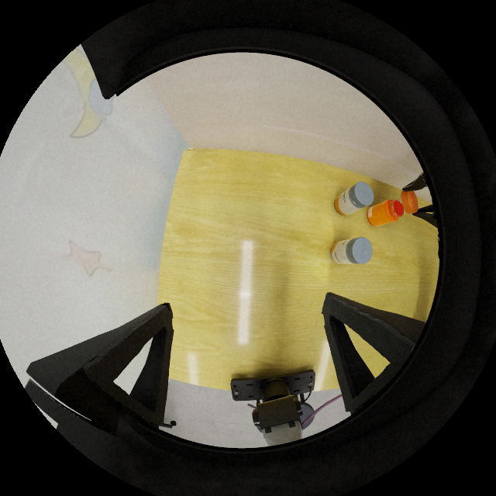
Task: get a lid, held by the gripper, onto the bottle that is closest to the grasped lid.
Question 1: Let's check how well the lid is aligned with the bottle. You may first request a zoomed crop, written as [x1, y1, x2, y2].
[350, 170, 450, 270]
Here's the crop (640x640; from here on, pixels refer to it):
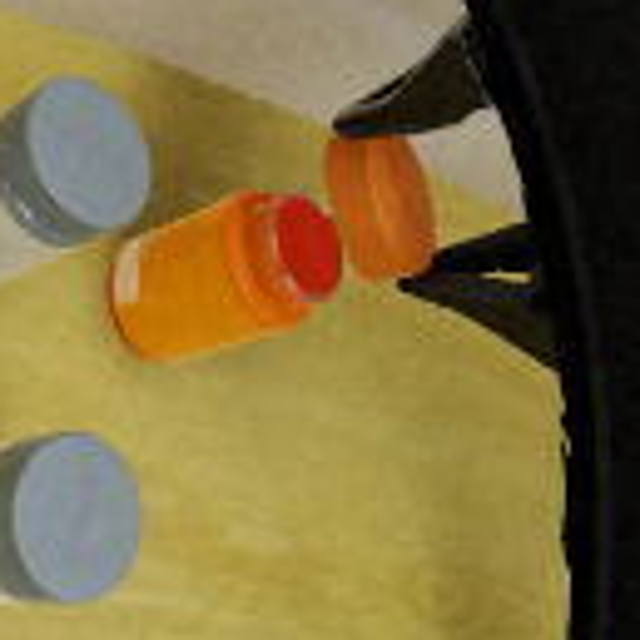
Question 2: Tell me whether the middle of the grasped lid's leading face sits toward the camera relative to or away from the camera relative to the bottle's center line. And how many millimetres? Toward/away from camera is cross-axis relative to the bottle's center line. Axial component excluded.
Can't tell exactly from this view: probably between 14 mm toward and 1 mm toward. A closer look or another angle would help.
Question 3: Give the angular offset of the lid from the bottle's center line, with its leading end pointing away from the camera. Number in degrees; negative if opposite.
-11
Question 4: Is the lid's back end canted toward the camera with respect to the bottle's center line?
No
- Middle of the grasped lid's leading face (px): [360, 206]
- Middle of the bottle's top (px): [308, 245]
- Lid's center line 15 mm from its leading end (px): [396, 197]
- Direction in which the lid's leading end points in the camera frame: [-0.22, 0.04, 0.97]
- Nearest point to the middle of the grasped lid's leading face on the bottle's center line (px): [372, 223]
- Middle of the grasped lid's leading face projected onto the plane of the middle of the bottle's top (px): [297, 230]
